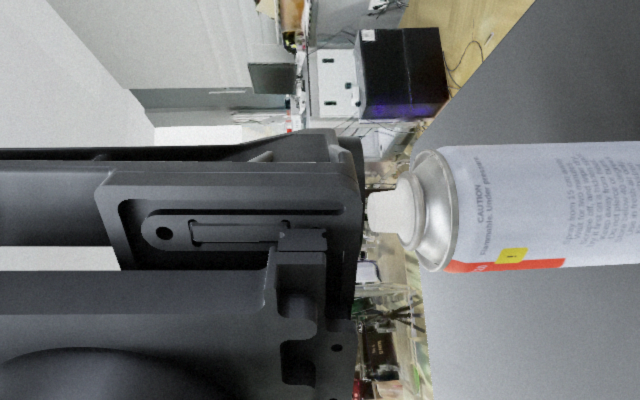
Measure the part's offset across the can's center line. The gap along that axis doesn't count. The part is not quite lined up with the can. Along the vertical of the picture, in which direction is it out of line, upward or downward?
Upward

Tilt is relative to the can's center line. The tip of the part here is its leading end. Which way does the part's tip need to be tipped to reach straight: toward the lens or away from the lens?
Away from the lens, by 3°.

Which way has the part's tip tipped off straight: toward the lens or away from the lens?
Toward the lens, by 3°.

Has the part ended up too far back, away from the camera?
Yes

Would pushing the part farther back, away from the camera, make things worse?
Yes

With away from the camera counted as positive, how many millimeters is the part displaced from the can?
7.5 mm

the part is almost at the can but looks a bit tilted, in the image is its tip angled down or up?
its tip is angled down.

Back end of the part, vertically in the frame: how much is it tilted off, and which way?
3°, up

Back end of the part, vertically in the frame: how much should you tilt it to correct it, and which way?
3°, down
